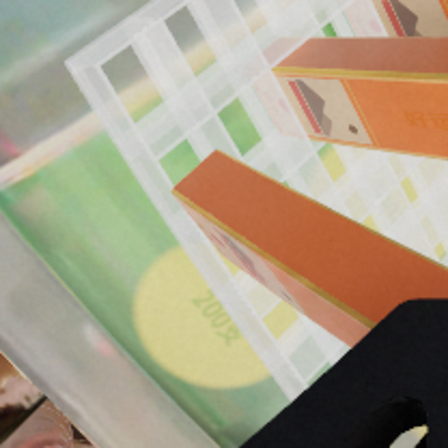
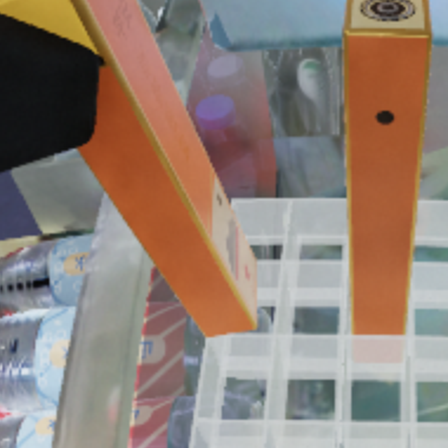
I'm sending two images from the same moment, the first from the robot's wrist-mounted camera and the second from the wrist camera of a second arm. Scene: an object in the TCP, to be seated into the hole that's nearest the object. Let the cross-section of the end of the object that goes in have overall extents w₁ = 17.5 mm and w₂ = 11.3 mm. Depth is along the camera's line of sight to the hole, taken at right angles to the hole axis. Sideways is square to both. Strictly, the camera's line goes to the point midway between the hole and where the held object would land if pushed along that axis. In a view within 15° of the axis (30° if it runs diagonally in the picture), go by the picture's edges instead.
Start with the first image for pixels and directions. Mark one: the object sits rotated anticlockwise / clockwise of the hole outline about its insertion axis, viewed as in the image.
anticlockwise
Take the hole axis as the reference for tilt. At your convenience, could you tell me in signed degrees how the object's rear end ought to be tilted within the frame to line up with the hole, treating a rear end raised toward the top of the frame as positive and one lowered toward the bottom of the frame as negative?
+8°
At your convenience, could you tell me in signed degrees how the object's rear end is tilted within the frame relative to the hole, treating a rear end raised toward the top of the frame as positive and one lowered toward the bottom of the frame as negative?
-8°
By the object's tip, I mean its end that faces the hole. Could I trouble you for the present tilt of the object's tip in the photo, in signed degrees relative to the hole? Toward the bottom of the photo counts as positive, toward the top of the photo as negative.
-8°
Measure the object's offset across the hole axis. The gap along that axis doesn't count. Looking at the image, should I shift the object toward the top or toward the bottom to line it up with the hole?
Shift it toward the top of the image.
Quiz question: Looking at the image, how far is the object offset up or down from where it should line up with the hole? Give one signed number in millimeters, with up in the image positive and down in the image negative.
-3.4 mm
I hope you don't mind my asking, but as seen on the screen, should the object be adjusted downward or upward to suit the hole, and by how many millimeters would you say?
Upward, 3.4 mm
